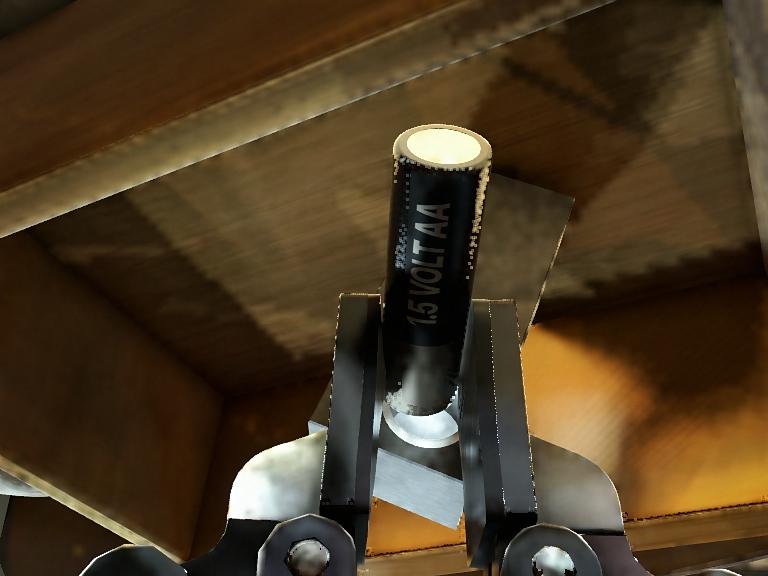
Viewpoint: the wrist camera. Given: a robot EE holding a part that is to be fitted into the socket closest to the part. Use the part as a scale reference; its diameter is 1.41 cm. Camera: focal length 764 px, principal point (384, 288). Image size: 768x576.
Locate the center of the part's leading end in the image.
(416, 393)

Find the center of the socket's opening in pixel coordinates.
(429, 403)

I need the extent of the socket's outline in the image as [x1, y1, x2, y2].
[389, 369, 469, 440]

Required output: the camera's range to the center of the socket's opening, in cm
14.4 cm

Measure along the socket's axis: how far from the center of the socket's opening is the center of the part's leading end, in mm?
3.8 mm

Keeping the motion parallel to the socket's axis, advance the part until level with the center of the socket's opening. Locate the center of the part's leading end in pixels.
(415, 403)

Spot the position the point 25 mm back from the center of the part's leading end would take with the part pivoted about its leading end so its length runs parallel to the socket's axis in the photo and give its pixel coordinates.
(426, 316)

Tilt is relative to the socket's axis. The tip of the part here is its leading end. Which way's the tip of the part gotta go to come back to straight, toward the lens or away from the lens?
Away
